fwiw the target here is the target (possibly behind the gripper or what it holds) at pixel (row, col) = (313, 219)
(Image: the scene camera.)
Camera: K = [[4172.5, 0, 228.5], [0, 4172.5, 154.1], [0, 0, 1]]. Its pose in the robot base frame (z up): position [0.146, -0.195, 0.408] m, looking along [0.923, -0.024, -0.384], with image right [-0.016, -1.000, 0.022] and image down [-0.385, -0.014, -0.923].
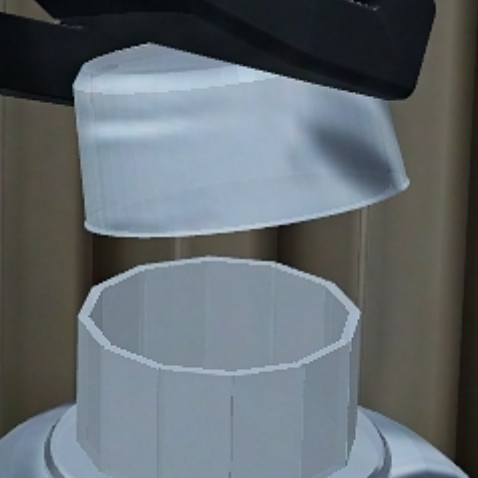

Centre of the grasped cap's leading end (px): [246, 202]
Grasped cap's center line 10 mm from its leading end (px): [236, 127]
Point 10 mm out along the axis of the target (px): [221, 242]
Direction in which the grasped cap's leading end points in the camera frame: [0.13, 0.98, 0.15]
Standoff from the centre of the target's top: 10 mm
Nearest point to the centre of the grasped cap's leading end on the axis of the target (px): [221, 241]

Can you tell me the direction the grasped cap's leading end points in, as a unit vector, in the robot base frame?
[-0.24, -0.15, -0.96]

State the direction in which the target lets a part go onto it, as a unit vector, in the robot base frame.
[0.00, 0.00, -1.00]

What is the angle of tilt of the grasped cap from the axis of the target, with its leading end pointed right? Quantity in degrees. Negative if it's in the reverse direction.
9

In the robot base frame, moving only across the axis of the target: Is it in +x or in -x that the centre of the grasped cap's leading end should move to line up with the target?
-x

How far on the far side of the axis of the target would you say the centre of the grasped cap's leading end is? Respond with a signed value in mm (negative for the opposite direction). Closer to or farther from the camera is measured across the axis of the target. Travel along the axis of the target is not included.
13

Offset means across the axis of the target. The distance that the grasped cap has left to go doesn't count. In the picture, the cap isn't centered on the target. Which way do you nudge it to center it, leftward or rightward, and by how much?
Leftward, 3 mm

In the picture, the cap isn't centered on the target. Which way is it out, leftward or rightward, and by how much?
Rightward, 3 mm

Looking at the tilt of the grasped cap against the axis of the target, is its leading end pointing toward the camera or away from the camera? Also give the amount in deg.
14° toward

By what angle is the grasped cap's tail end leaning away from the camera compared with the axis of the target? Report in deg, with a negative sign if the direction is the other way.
14

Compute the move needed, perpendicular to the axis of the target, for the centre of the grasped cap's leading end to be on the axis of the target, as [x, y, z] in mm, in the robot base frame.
[-12.7, 3.5, 0.0]
